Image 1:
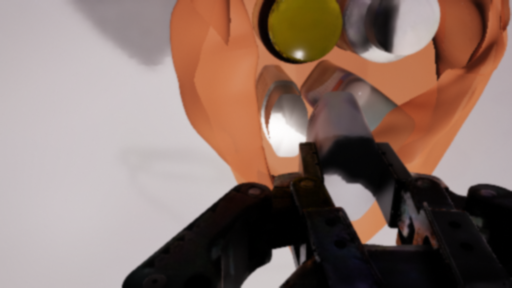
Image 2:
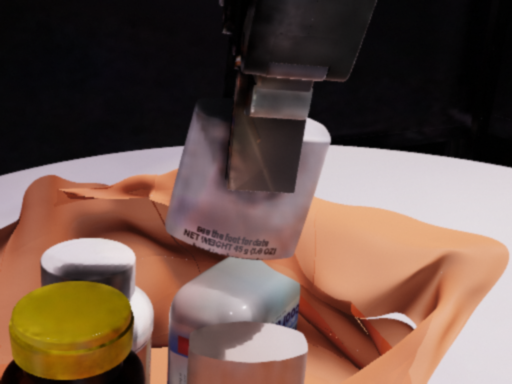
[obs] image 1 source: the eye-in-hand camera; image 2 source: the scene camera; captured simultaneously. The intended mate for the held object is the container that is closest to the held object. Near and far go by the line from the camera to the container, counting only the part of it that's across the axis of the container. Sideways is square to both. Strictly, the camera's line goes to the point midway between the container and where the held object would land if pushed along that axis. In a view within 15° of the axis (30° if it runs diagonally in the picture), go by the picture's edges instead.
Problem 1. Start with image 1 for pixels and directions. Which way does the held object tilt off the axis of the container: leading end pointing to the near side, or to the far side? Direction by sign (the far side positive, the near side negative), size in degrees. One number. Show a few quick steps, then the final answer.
Leading end at (334,131)
30 mm back along its center line: (343,163)
If it were straight, that would be at (350,153)
The difference has a component of 5.4 px to the far side
At about 1.94 px/mm, that's 5.4 / 1.94 = 2.8 mm
Its tail end leans asin(2.8 / 30) = 5° that way, so its leading end points to the near side
Final answer: -5

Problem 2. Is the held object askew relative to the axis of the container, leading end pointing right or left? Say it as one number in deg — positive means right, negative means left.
10

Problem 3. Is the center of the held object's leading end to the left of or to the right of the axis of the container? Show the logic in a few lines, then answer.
Leading end at (334,131), container at (288,126)
Gap along the axis ≈ 30.6 mm
Pushed straight on, it lands at (321,115)
Its miss has a component of 33.3 px right
Scale that way ≈ 1.65 px/mm
Offset = 33.3 / 1.65 = 20.2 mm
Final answer: Right
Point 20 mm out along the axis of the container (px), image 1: (294,137)
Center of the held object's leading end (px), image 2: (230,234)
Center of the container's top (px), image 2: (248,340)
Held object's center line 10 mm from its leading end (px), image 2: (237,210)
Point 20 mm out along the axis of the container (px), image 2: (252,289)
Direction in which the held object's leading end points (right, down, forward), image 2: [-0.26, 0.87, 0.42]
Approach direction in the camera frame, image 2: [-0.08, 0.93, 0.36]
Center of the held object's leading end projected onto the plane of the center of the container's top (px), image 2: (225,310)

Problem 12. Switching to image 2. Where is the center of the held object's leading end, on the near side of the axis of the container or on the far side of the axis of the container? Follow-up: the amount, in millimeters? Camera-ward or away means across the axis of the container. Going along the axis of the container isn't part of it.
18.6 mm to the far side

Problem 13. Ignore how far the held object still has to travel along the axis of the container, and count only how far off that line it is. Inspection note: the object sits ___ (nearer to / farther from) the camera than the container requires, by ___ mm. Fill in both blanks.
Farther from, 18.6 mm

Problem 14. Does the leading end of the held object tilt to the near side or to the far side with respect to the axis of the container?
Far side

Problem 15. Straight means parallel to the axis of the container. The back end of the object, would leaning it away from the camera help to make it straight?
Yes
